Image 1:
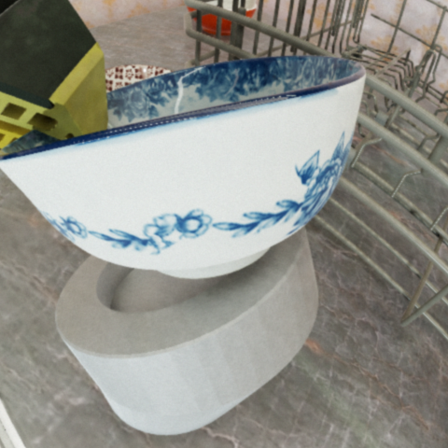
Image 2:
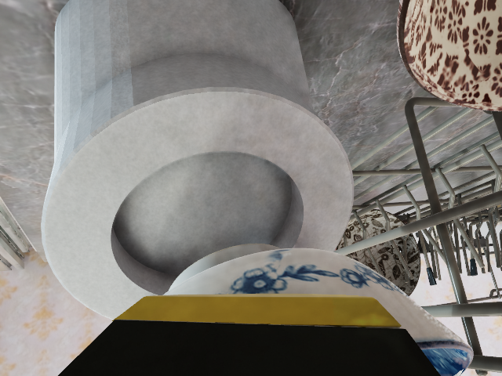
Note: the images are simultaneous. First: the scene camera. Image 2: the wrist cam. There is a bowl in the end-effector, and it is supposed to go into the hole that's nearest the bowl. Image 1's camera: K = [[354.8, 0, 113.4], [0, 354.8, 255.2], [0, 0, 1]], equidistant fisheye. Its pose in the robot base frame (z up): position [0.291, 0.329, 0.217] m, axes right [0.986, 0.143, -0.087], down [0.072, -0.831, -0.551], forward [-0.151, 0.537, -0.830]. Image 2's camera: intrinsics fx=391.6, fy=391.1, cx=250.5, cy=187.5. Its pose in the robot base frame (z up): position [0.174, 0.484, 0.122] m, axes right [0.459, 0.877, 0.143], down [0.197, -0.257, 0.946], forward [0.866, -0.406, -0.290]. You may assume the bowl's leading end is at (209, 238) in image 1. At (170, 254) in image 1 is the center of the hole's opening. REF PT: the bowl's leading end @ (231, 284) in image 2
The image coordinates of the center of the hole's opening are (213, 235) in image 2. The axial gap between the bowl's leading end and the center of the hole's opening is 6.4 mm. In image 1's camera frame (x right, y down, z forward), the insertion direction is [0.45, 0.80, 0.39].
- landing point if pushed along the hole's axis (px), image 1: (215, 252)
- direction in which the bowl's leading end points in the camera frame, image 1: [0.31, 0.82, 0.48]
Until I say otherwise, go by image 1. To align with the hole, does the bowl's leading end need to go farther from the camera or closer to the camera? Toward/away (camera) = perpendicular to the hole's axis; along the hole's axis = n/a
farther
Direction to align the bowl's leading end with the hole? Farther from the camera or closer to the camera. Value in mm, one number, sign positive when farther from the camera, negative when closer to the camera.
13.4
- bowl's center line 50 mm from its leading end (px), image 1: (176, 103)
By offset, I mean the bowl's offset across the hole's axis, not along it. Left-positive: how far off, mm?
-16.5 mm
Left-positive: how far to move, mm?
16.5 mm
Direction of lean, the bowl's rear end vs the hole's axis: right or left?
right
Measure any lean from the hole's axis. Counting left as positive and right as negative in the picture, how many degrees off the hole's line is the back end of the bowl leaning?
-8°
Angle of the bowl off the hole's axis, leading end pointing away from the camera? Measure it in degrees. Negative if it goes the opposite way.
4
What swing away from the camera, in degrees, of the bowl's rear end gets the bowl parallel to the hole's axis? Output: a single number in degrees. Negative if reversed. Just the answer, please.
4
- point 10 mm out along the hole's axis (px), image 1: (161, 234)
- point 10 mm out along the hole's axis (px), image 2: (218, 254)
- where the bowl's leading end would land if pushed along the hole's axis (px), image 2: (227, 271)
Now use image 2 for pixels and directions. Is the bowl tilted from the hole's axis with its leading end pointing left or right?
left
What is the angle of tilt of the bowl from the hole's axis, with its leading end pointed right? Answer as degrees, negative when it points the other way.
-3
